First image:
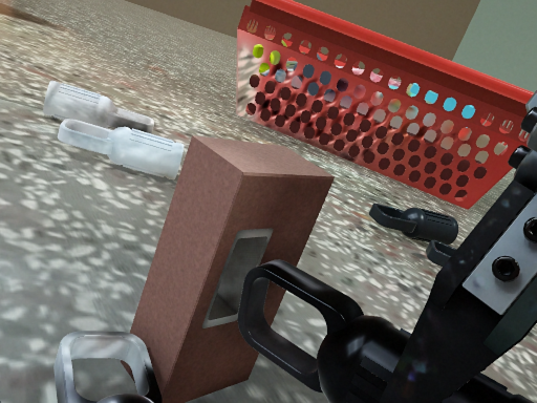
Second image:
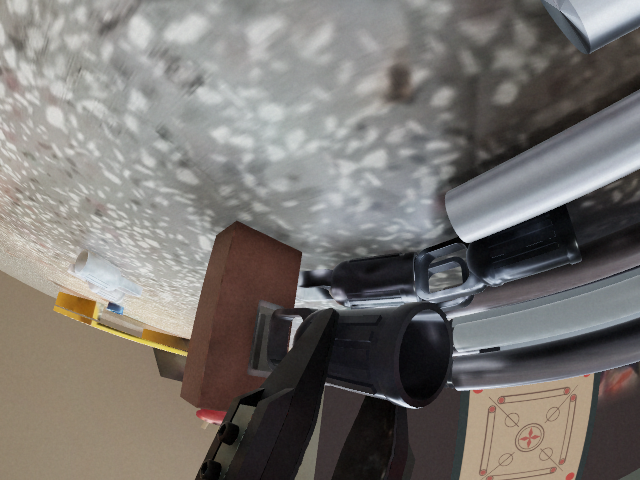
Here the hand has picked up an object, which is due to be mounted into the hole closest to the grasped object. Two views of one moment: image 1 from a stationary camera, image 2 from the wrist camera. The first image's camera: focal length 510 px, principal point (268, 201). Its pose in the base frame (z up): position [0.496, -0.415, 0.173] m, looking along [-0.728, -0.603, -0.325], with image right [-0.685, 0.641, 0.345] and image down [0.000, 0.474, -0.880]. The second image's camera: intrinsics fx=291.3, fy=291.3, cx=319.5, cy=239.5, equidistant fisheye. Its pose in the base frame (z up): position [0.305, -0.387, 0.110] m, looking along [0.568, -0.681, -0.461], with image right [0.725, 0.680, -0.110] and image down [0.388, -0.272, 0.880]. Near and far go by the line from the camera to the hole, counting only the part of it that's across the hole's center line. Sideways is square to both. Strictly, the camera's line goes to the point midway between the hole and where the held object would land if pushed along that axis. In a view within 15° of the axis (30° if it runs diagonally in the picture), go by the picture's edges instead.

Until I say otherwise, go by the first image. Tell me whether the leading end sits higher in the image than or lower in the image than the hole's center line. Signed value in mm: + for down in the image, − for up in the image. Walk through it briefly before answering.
Leading end at (250, 293), hole at (237, 278)
Gap along the axis ≈ 7.6 mm
Pushed straight in, it lands at (236, 279)
Its miss has a component of 1.4 px down in the image
Scale that way ≈ 3.1 px/mm
Offset = 1.4 / 3.1 = 0.5 mm
Answer: 0.5
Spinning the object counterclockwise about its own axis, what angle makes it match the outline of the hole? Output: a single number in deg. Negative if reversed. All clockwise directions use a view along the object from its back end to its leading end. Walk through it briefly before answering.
Across its leading end, its midline runs from (245, 321) to (256, 263)
Matched to the hole, that would run from (242, 322) to (259, 263)
So it's rolled about 7° counterclockwise
Answer: -7
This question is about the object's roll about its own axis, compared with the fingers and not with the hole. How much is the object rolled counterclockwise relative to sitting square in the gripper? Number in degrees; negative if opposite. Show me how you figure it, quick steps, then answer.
Across its leading end, its midline runs from (245, 321) to (256, 263)
Square in the fingers, that would run from (235, 323) to (265, 263)
So it's rolled about 27° counterclockwise
Answer: 27
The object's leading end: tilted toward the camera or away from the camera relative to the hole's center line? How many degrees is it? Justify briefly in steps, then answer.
If it were straight, the object would be seen about 58° from end-on
It's seen about 59° from end-on
Its back end leans 59 - 58 = 1° away from the camera, so its leading end points toward the camera
Answer: Toward, 1°
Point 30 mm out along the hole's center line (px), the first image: (299, 337)
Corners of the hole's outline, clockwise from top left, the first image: (237, 238), (268, 236), (237, 314), (206, 321)
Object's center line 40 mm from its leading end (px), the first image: (356, 361)
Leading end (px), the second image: (276, 339)
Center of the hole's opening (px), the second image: (267, 339)
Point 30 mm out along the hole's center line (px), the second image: (306, 338)
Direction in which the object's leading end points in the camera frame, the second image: [-0.59, 0.20, 0.78]
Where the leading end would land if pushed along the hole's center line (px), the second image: (267, 339)
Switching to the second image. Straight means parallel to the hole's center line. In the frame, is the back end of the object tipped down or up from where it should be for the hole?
down
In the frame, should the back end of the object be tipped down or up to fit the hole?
up
